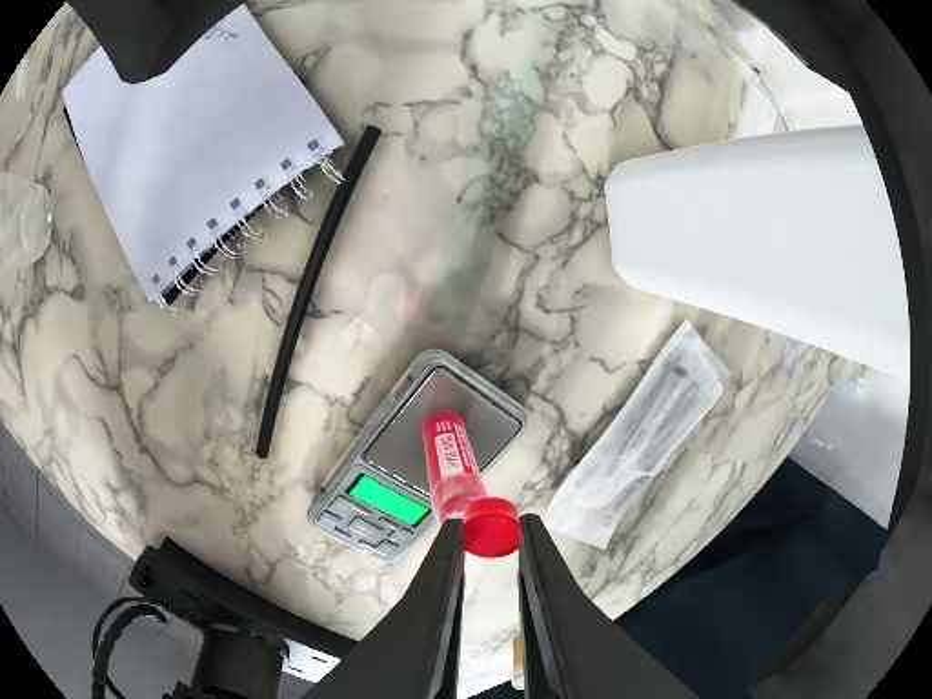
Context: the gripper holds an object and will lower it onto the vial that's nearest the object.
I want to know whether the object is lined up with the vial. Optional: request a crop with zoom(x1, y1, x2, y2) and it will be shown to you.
zoom(360, 410, 550, 600)
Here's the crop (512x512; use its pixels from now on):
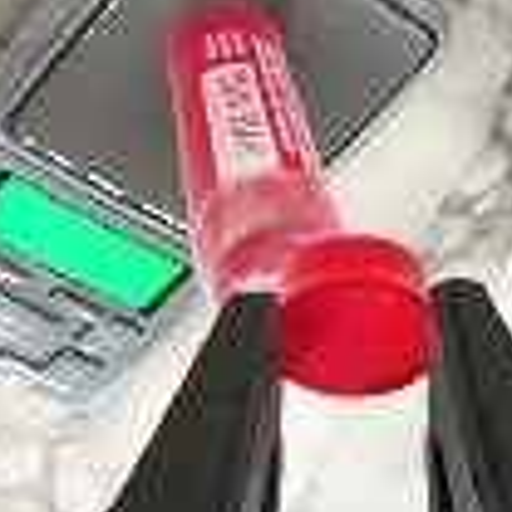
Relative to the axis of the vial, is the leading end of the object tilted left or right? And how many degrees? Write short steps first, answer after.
Leading end at (354, 287)
10 mm back along its center line: (354, 353)
If it were straight, that would be at (376, 352)
The difference has a component of 21.2 px left
At about 10.12 px/mm, that's 21.2 / 10.12 = 2.1 mm
Its rear end leans asin(2.1 / 10) = 12° that way, so its leading end points right
Answer: Right, 12°
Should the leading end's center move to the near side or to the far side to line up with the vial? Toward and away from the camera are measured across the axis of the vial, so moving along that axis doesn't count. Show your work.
Leading end at (354, 287), vial at (286, 311)
Gap along the axis ≈ 3.7 mm
Pushed straight on, it lands at (346, 264)
Its miss has a component of 29.0 px to the near side
Scale that way ≈ 6.1 px/mm
Offset = 29.0 / 6.1 = 4.8 mm
Answer: Far side
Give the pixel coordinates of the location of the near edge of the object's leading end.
(340, 233)
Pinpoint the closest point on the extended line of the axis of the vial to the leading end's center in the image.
(291, 334)
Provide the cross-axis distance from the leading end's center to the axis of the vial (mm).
9.2 mm
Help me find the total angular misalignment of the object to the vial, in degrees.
12°
